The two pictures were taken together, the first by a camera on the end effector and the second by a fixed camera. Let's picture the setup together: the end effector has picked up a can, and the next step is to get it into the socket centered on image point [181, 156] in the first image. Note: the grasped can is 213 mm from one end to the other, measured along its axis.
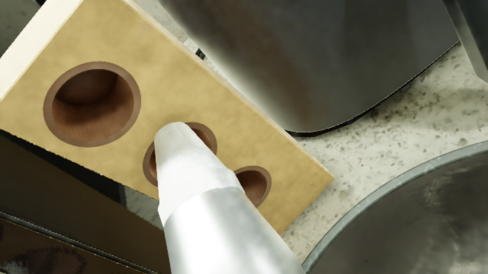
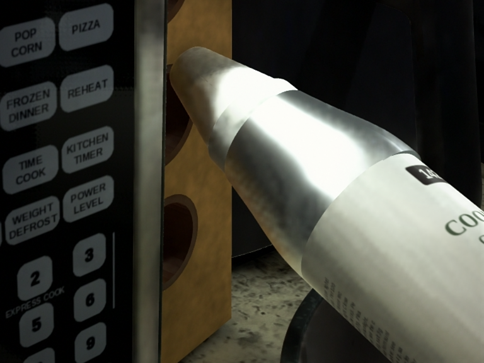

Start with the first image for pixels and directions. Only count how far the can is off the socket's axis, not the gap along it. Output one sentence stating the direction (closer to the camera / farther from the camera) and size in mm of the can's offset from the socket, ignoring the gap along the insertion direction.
The can is 21.3 mm closer to the camera.
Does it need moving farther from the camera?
Yes.
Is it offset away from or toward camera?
Toward
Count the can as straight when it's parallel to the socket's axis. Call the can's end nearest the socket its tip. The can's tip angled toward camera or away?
toward
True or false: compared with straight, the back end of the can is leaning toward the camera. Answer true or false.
false
